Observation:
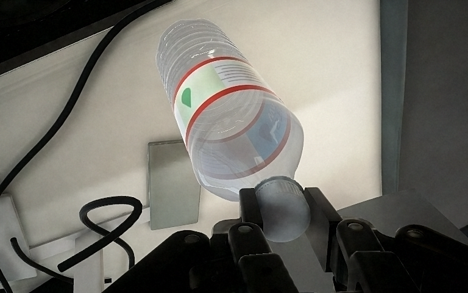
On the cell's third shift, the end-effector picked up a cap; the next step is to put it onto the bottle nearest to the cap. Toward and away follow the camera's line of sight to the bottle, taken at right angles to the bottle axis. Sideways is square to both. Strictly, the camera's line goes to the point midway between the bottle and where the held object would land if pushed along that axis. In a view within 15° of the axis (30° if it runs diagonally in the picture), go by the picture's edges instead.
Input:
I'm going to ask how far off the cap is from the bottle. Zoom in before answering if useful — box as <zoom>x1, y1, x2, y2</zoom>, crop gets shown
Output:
<zoom>230, 140, 330, 240</zoom>
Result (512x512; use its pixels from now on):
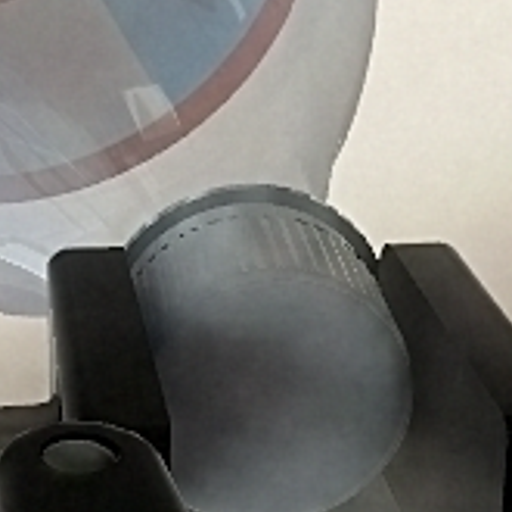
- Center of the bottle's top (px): [217, 272]
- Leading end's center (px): [241, 312]
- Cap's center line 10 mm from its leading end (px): [259, 368]
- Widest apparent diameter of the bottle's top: 243 px
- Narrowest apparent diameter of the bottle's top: 154 px
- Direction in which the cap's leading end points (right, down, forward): [-0.04, -0.36, 0.93]
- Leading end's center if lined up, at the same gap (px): [240, 313]
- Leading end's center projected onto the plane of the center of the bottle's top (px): [218, 271]

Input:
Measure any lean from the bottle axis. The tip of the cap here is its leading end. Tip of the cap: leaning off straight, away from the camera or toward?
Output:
Away

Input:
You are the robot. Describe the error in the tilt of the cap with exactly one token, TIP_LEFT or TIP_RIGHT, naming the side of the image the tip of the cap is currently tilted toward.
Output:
TIP_RIGHT
